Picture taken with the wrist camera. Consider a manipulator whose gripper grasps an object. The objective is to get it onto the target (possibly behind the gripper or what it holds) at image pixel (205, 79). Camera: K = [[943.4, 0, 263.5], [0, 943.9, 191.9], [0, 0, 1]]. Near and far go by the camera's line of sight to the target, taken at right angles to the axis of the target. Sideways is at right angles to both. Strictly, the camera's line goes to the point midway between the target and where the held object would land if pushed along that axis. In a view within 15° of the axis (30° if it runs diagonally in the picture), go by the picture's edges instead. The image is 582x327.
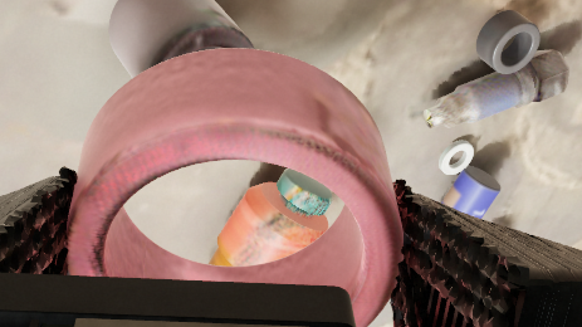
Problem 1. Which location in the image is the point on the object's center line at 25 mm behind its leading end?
(234, 252)
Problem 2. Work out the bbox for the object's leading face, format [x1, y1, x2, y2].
[80, 45, 385, 288]
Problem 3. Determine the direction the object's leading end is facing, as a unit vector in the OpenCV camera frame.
[-0.03, -0.63, 0.78]
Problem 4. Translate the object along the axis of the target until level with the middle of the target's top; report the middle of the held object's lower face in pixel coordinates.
(201, 134)
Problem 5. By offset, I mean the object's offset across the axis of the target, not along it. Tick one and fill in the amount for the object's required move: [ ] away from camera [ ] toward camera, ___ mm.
Toward camera, 12.8 mm
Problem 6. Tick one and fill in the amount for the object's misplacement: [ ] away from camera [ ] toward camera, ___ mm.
Away from camera, 12.8 mm
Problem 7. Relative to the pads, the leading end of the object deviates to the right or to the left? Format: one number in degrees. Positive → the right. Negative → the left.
0
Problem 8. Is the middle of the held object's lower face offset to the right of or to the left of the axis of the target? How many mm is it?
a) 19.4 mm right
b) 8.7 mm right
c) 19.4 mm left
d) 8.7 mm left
d
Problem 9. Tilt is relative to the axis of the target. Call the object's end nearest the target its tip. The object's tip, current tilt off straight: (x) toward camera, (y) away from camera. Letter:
y
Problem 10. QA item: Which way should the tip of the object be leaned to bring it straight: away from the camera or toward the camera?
The tip should be leaned 14° toward the camera.
